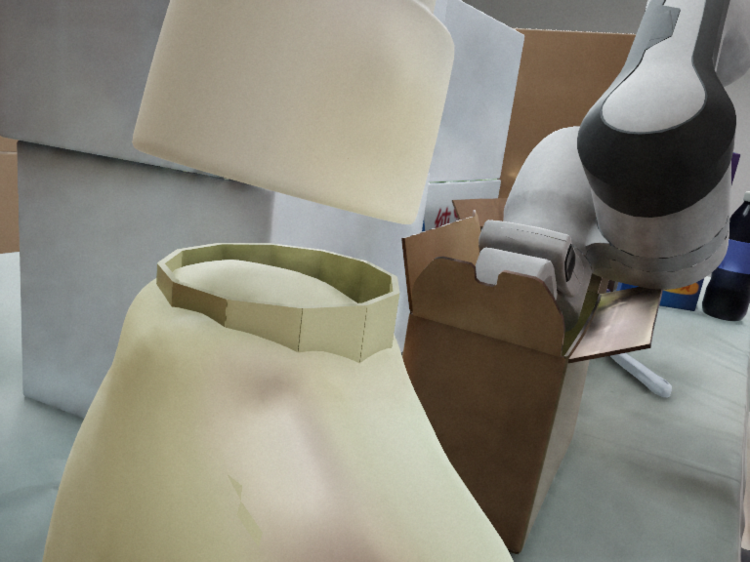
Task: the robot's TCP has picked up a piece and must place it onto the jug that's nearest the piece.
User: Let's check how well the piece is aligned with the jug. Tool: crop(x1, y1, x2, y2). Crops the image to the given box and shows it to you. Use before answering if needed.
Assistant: crop(0, 0, 460, 460)
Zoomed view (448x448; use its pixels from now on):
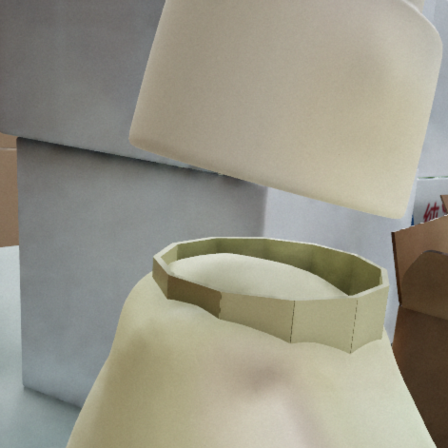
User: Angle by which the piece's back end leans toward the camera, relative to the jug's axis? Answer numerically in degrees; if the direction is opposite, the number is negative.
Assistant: -6
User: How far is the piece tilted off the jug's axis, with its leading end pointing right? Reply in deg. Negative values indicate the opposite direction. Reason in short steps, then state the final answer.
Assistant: Leading end at [270, 183]
30 mm back along its center line: [307, 41]
If it were straight, that would be at [284, 33]
The difference has a component of 24.3 px right
At about 5.03 px/mm, that's 24.3 / 5.03 = 4.8 mm
Its back end leans asin(4.8 / 30) = 9° that way, so its leading end points left
So: -9
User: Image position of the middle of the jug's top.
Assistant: [276, 263]
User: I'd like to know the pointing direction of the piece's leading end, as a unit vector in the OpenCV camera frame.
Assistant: [-0.27, 0.96, 0.12]
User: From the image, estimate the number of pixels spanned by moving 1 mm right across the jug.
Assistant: 4.6
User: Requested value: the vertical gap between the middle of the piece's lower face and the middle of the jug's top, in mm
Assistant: 17.6
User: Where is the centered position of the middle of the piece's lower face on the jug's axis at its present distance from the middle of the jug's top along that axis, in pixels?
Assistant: [283, 184]
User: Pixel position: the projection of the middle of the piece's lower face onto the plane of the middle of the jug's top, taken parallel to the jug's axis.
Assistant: [263, 264]
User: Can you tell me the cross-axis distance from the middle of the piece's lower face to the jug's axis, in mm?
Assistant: 3.4
